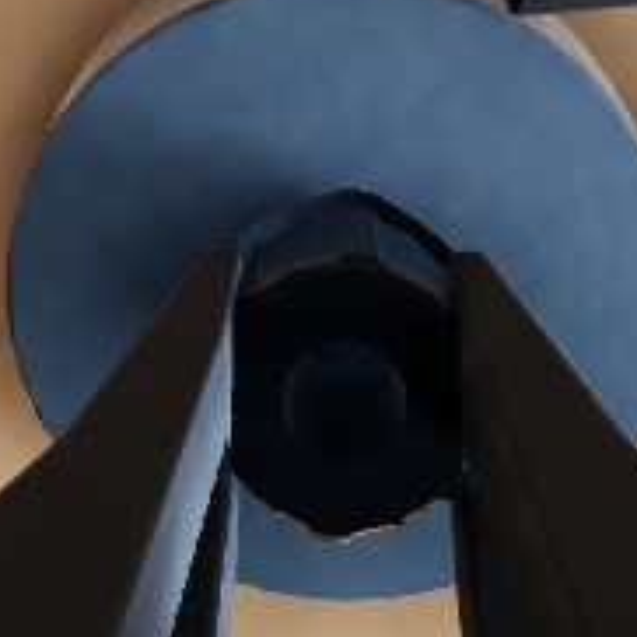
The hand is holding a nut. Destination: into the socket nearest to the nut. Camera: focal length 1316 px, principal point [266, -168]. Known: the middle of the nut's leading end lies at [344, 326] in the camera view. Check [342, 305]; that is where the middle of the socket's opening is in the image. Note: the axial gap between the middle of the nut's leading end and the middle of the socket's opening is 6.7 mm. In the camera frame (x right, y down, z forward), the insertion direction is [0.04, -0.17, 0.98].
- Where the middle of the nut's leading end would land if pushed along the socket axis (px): [343, 286]

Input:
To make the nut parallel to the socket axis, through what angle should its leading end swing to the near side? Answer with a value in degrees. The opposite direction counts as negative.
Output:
11
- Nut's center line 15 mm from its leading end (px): [345, 397]
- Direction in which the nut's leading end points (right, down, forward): [0.06, 0.01, 1.00]

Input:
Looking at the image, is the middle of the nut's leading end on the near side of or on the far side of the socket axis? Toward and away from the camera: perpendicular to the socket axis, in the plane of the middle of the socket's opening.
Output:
Near side

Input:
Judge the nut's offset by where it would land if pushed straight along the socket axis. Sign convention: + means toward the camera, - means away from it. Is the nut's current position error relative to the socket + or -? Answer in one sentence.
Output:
The error is +.
